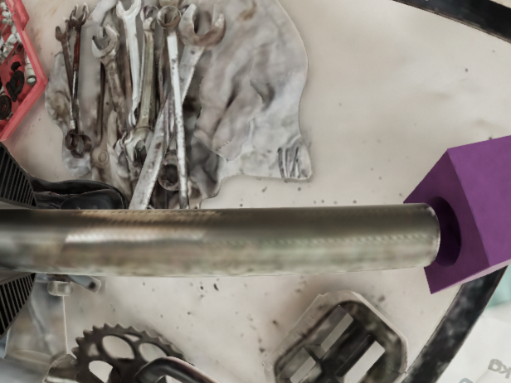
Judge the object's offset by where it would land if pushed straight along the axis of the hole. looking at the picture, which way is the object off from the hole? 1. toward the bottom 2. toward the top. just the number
2
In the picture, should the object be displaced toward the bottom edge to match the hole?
Yes
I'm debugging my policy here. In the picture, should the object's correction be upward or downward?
Downward
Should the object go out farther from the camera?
No
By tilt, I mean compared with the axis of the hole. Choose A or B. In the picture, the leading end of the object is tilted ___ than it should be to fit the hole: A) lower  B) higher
A
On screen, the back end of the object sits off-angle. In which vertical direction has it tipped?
Up
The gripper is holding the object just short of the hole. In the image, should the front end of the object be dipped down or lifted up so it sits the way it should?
up
